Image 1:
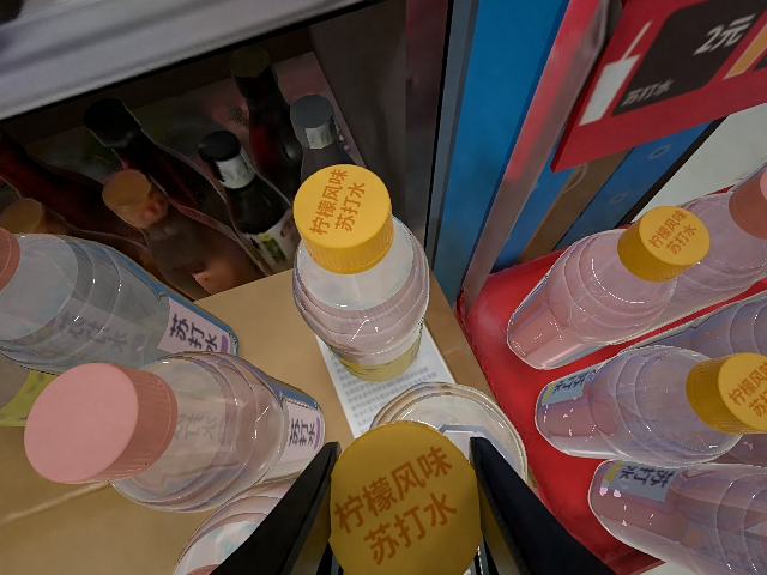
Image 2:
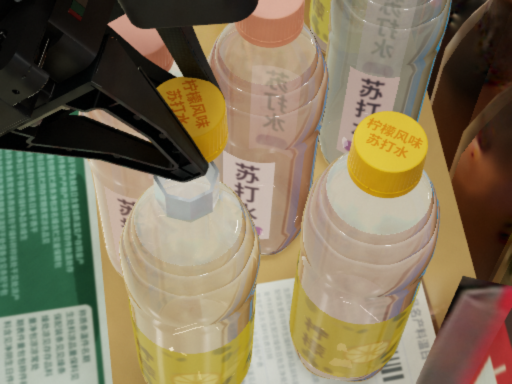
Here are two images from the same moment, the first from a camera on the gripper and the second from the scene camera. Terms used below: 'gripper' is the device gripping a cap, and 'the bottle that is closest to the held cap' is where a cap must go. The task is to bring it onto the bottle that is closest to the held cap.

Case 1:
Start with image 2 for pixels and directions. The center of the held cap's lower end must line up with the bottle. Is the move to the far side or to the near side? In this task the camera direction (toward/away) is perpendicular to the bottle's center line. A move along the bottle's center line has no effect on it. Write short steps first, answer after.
Leading end at (188, 134), bottle at (186, 174)
Gap along the axis ≈ 5.3 mm
Pushed straight on, it lands at (188, 142)
Its miss has a component of 31.5 px to the far side
Scale that way ≈ 2.12 px/mm
Offset = 31.5 / 2.12 = 14.9 mm
Answer: near side
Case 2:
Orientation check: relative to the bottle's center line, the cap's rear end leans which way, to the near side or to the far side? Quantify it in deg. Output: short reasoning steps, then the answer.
If it were straight, the cap would be seen about 35° from end-on
It's seen about 35° from end-on
Its rear end leans 35 - 35 = 0°
Answer: 0°
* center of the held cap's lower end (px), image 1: (403, 492)
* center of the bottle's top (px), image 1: (465, 478)
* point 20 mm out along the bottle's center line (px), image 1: (479, 487)
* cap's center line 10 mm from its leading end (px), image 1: (403, 499)
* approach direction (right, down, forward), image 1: [0.05, 0.35, 0.94]
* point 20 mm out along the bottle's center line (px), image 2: (184, 145)
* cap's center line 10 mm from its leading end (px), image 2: (187, 119)
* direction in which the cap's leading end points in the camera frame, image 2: [-0.01, 0.53, 0.85]
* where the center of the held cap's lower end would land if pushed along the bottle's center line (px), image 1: (404, 489)
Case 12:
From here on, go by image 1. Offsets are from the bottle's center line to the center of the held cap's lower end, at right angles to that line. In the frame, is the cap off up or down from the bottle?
down
